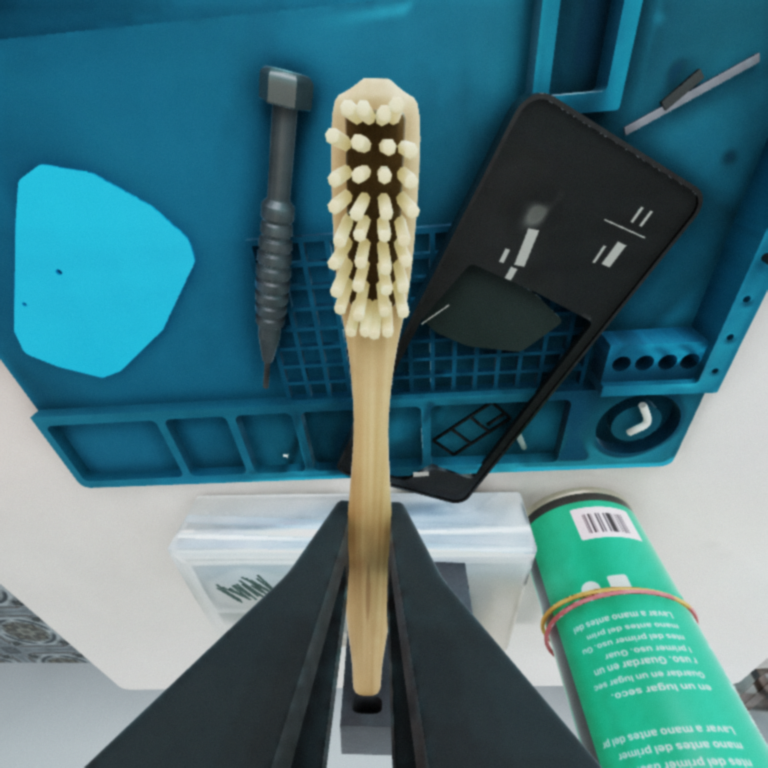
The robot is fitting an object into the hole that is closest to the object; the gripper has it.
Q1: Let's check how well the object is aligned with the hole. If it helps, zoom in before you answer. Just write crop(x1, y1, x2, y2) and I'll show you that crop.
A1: crop(310, 650, 410, 750)
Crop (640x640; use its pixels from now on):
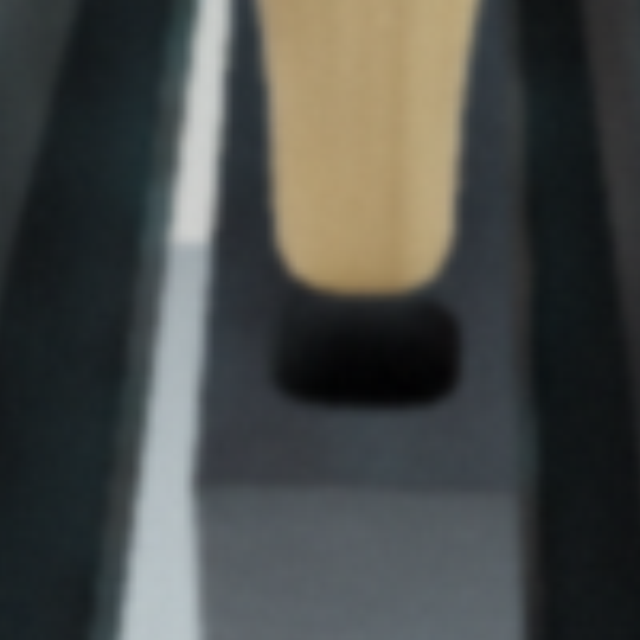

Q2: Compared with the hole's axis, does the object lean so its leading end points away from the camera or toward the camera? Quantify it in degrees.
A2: 1° toward

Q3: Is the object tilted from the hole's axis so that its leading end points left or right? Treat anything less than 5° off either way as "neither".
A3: neither

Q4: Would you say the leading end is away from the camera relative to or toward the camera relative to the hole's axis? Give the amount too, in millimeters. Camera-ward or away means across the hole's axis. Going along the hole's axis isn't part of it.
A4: 2.2 mm away

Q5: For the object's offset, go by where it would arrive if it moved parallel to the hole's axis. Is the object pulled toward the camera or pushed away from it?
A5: pushed

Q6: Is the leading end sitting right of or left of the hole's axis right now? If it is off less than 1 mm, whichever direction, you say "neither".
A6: neither
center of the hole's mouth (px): (365, 350)
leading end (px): (363, 268)
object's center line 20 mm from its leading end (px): (366, 125)
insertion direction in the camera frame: [-0.05, 0.81, 0.59]
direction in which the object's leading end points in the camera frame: [-0.03, 0.82, 0.58]
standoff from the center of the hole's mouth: 5.9 mm
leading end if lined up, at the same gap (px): (367, 314)
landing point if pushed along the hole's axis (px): (361, 304)
